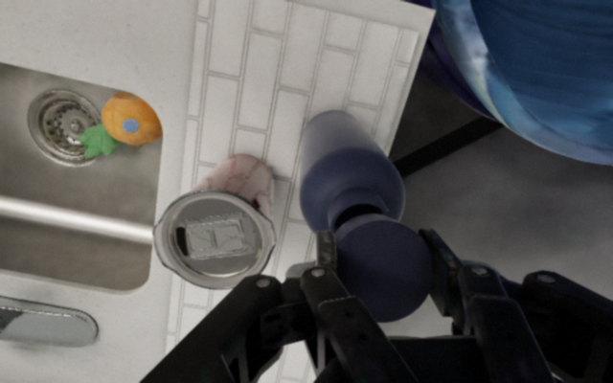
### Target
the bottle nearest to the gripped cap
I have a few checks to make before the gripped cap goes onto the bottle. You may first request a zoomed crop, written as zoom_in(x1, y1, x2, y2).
zoom_in(230, 140, 450, 360)
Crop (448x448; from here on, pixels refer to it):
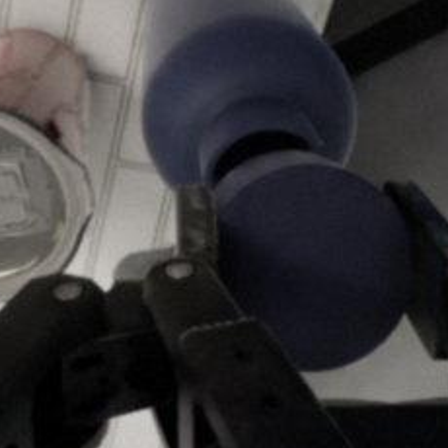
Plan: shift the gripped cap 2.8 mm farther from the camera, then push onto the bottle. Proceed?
Not yet. Tilt the gripped cap's rear end 5° left and 17° farther from the camera, pivoting on its leading end. Then make that move, and slide it straight on.
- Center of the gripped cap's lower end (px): [287, 239]
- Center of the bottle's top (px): [268, 183]
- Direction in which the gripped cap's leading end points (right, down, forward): [0.00, -0.05, 1.00]
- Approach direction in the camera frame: [-0.01, -0.36, 0.93]
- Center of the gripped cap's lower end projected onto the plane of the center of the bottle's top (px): [266, 174]
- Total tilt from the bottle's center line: 18°
